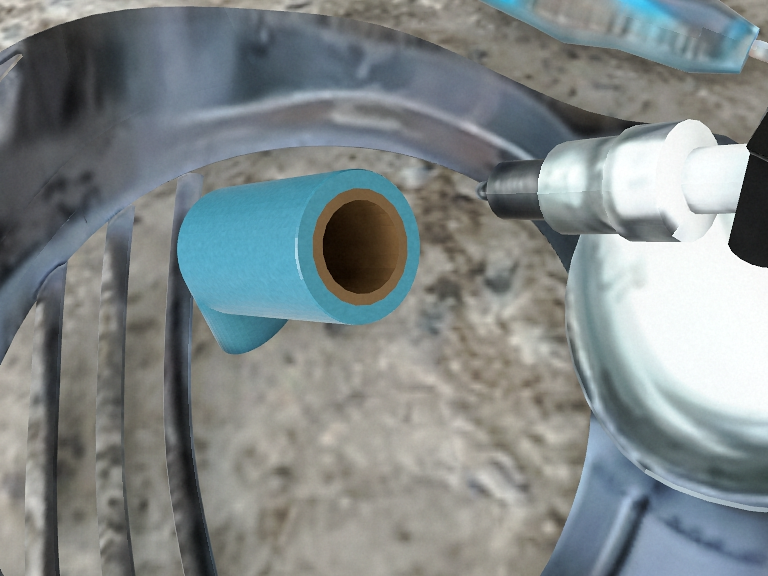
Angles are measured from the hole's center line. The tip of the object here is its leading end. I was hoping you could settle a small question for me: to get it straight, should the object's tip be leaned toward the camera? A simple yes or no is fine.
No
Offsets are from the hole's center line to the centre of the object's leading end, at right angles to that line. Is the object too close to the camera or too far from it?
Too far
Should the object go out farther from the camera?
No
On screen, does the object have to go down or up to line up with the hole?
Down
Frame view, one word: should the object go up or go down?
down
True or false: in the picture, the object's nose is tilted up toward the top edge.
True
